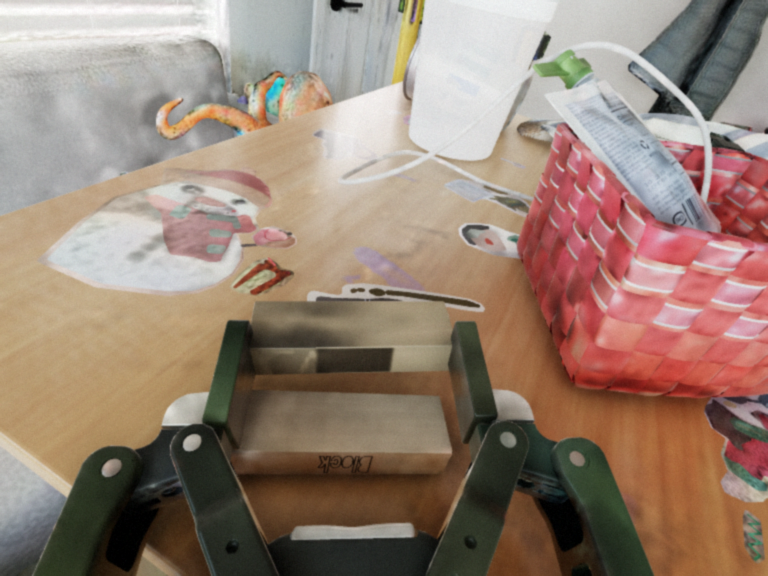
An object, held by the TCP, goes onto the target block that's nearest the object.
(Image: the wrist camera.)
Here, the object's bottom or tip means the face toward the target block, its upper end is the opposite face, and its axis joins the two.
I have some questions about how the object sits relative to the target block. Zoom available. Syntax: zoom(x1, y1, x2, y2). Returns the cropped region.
zoom(130, 110, 560, 540)
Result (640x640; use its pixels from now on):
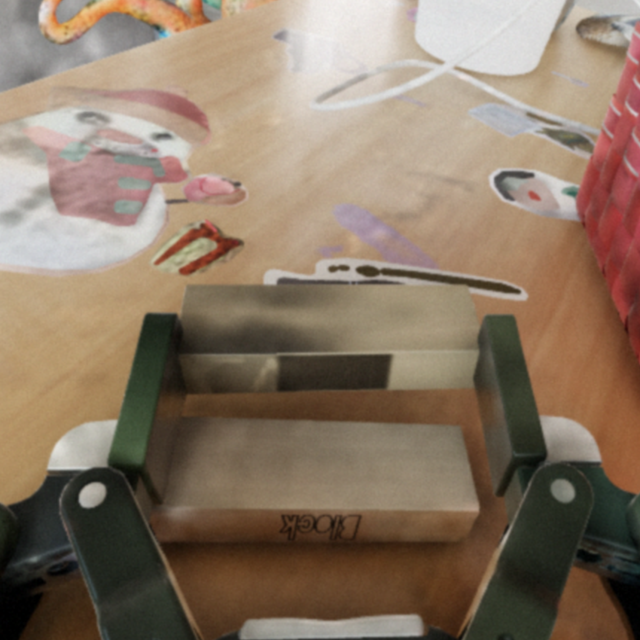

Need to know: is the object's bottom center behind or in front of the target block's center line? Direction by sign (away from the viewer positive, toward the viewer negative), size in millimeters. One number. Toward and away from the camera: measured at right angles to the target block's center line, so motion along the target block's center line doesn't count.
+28

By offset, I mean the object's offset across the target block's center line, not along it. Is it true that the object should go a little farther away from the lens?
No

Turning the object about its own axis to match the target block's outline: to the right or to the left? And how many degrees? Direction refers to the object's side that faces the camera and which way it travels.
1° left

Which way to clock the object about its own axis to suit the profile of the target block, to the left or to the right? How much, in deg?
1° left

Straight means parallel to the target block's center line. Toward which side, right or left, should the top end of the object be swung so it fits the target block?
right

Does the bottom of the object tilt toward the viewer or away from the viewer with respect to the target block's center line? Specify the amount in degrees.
2° away

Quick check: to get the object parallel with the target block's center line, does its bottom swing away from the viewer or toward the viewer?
Toward

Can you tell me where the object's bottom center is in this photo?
(330, 355)

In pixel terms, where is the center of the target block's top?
(319, 461)

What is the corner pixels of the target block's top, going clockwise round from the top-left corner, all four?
(163, 413), (462, 423), (482, 512), (143, 509)

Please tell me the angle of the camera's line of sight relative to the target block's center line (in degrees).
35

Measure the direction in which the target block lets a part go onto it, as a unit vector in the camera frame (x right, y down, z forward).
[-0.18, 0.77, 0.61]

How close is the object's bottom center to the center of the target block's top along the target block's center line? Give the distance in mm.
6 mm

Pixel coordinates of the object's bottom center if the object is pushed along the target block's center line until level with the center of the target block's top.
(327, 371)

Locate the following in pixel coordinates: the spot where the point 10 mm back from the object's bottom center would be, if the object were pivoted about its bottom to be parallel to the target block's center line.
(335, 329)
